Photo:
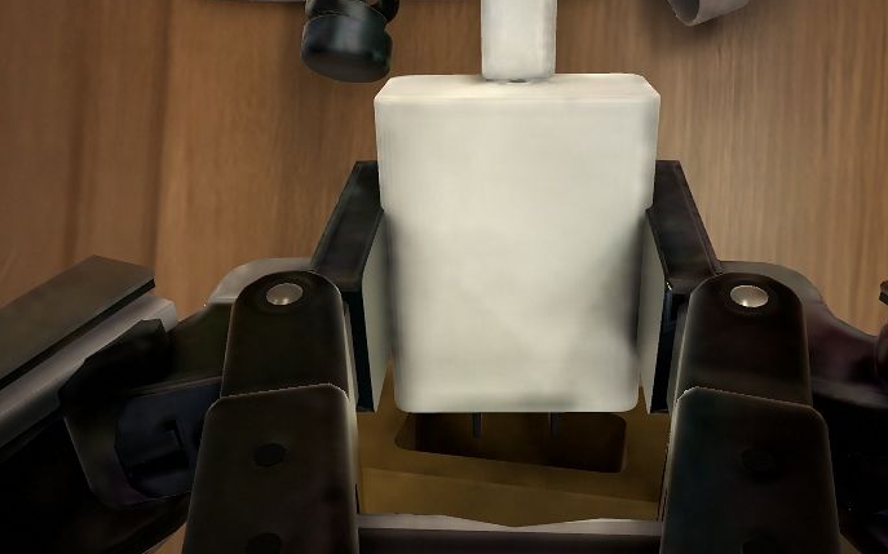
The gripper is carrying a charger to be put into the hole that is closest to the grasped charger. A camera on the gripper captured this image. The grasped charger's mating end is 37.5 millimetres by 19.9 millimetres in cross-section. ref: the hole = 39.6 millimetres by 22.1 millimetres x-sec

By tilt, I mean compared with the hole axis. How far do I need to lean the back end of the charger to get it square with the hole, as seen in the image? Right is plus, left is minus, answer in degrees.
3.1°
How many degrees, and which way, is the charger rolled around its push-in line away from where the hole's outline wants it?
7.6° counterclockwise.
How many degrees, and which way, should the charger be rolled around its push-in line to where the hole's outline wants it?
7.6° clockwise.
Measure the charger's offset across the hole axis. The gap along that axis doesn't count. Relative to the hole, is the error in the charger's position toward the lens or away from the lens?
Toward the lens
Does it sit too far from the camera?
No.
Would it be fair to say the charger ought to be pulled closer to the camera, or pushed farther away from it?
pushed
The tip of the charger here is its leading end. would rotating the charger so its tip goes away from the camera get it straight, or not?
no
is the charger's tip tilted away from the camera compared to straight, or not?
yes
